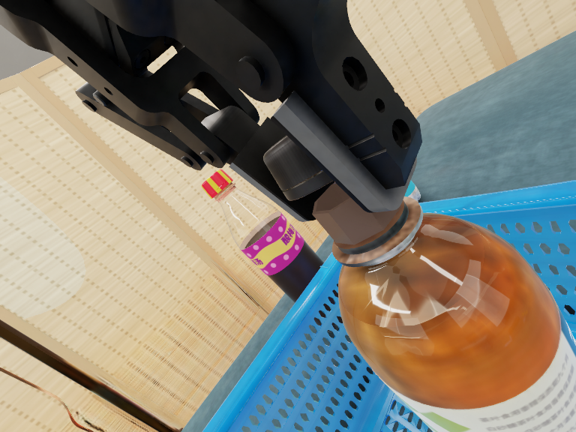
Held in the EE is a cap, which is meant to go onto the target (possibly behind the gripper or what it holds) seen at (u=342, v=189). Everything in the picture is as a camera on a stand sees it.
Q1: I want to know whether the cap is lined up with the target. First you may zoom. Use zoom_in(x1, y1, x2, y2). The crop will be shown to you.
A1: zoom_in(250, 120, 410, 280)
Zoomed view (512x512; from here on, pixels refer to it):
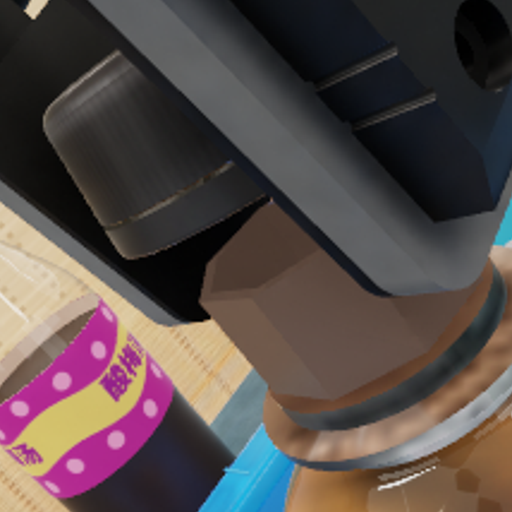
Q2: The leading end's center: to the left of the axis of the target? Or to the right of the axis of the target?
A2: Left
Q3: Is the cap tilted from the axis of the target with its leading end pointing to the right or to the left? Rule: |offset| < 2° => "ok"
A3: Left
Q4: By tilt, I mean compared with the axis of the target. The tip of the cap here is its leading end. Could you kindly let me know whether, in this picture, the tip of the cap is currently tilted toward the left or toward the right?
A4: The tip is tilted toward the left.
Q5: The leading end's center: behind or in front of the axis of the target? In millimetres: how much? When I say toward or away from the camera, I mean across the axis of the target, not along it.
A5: 2.3 mm behind
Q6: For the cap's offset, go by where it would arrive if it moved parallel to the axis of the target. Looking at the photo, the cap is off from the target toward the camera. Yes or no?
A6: No
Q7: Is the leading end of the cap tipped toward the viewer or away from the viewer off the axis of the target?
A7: Toward
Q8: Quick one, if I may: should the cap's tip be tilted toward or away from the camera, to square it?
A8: Away
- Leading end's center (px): (246, 176)
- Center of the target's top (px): (294, 222)
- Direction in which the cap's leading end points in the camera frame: [0.55, 0.81, 0.20]
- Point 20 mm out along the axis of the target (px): (170, 58)
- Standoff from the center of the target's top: 6.2 mm
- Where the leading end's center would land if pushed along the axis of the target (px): (282, 222)
